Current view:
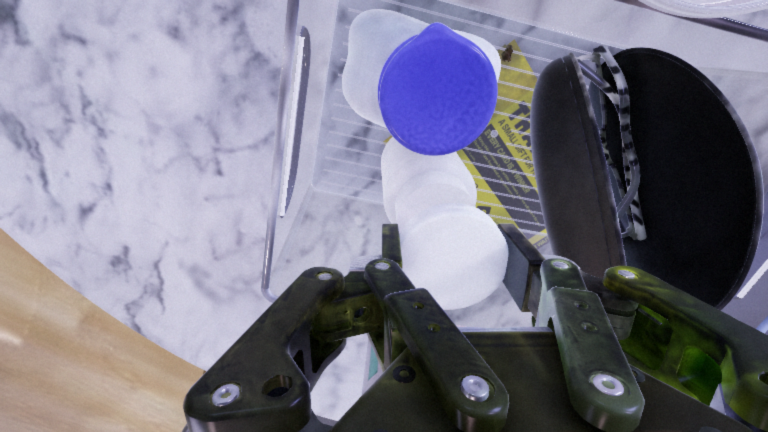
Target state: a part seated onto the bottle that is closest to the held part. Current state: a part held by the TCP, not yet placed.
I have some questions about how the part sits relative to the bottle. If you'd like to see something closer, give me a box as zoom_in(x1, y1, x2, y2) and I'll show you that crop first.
zoom_in(350, 130, 550, 330)
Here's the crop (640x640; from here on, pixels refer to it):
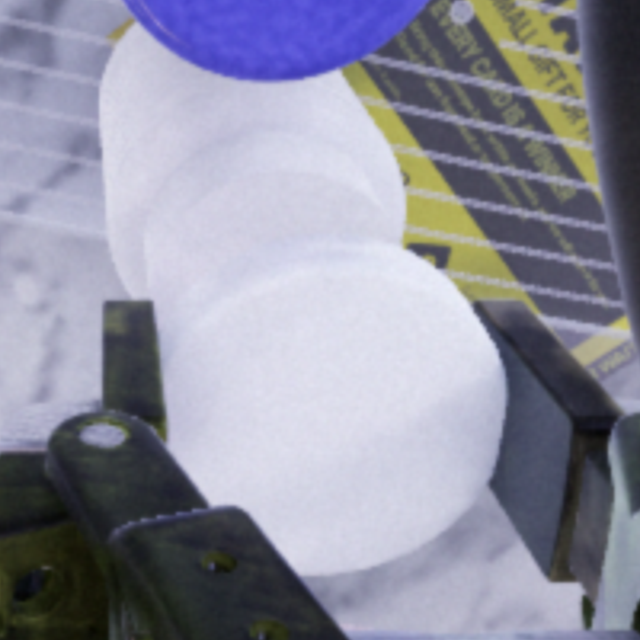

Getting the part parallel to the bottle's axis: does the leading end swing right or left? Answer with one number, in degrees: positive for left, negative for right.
0

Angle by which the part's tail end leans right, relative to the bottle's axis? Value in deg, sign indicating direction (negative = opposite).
0

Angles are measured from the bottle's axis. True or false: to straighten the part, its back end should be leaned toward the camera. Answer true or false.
false

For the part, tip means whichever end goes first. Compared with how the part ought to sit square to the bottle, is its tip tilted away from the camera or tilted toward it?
Away from the camera
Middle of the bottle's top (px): (278, 289)
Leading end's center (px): (313, 388)
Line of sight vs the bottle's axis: 30°
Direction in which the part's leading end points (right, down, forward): [-0.02, -0.43, 0.90]
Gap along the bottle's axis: 29.6 mm
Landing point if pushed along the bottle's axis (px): (279, 286)
